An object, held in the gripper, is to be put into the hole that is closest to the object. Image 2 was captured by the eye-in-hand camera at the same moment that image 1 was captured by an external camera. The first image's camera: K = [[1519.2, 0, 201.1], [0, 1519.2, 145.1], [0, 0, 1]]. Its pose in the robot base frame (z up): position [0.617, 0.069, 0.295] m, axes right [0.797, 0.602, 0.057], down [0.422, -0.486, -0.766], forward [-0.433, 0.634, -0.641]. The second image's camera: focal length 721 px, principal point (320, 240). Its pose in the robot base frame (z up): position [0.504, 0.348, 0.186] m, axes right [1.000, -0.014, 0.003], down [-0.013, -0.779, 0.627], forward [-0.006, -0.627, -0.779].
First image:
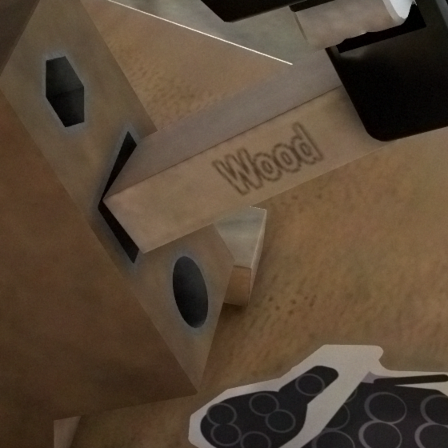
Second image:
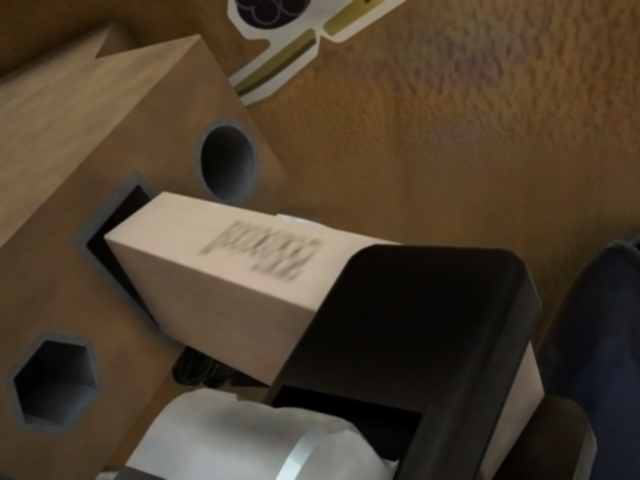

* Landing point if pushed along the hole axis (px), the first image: (130, 198)
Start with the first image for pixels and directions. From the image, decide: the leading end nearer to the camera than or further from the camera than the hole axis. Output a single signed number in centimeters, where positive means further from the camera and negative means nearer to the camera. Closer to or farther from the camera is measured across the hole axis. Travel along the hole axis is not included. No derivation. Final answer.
-0.05
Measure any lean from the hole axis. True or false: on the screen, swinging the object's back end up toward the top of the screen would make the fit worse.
True
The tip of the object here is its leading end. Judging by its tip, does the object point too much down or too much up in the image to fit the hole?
down
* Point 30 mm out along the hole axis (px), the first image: (257, 164)
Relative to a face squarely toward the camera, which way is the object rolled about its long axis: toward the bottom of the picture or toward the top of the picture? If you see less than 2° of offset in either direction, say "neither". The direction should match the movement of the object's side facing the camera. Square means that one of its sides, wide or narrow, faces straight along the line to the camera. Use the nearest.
Down
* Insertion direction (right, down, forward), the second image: [-0.78, -0.01, 0.62]
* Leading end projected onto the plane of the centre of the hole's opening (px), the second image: (154, 263)
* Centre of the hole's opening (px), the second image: (152, 261)
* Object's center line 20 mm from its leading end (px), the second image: (225, 285)
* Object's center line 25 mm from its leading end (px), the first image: (234, 151)
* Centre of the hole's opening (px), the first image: (130, 196)
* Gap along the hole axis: 0.27 cm
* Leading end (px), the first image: (141, 195)
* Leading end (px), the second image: (163, 263)
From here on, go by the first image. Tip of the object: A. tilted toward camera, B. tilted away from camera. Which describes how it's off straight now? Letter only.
B
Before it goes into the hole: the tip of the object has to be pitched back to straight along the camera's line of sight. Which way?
Toward the lens
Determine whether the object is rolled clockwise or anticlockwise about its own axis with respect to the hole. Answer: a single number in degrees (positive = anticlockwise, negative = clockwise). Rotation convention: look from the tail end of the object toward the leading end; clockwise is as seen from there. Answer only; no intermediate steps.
-8.1
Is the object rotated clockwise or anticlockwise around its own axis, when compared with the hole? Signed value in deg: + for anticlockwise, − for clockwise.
-8.1
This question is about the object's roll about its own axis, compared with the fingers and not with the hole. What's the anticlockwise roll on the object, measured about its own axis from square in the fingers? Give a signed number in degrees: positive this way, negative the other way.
-7.0
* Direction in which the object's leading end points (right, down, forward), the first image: [-0.77, 0.37, 0.52]
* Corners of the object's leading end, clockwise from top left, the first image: (140, 139), (179, 191), (142, 254), (100, 200)
